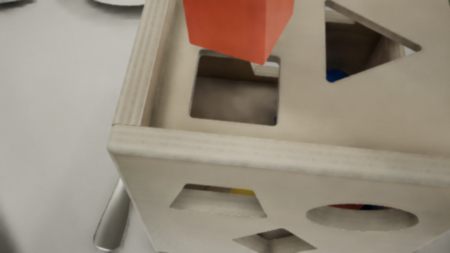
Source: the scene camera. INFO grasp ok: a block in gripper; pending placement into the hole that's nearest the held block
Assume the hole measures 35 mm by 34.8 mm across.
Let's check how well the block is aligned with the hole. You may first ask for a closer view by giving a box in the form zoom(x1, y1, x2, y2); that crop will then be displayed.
zoom(140, 0, 330, 190)
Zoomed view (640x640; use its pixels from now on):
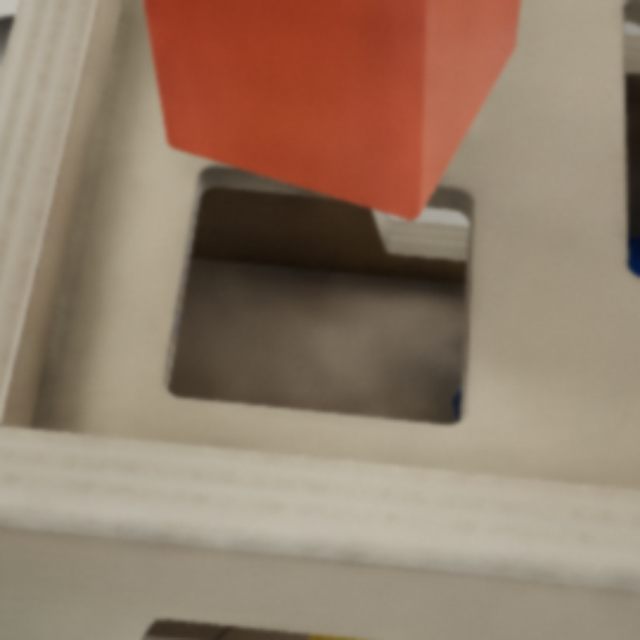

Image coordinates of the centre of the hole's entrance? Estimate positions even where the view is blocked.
(326, 288)

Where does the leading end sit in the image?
(344, 98)

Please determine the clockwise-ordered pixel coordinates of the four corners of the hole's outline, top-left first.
(200, 164), (474, 190), (465, 426), (161, 395)

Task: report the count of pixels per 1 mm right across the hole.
8.3

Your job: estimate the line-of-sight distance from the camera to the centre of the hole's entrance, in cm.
16.8 cm

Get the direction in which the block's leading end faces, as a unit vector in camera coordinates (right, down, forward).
[0.06, 0.56, 0.83]

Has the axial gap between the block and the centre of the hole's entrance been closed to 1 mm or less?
no

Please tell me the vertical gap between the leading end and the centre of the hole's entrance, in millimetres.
25 mm

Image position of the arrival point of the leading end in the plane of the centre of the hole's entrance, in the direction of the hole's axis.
(331, 239)

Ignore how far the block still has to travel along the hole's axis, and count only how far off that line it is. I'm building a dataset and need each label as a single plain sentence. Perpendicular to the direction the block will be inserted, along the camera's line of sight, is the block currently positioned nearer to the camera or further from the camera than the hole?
It is positioned further from the camera.

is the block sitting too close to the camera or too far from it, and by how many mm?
too far from the camera, 7 mm

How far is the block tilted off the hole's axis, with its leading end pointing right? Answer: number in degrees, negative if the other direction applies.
5

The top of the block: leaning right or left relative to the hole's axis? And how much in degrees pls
left, 5 degrees

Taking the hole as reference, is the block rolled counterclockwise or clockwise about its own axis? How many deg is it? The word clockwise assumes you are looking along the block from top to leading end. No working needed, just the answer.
clockwise, 20 degrees

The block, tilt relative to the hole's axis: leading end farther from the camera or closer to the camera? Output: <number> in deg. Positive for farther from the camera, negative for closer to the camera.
-4

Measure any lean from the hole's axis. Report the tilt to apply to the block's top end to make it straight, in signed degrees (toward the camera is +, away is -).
+4°

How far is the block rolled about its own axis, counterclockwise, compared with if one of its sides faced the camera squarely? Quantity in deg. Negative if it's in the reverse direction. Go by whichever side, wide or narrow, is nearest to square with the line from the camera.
-25
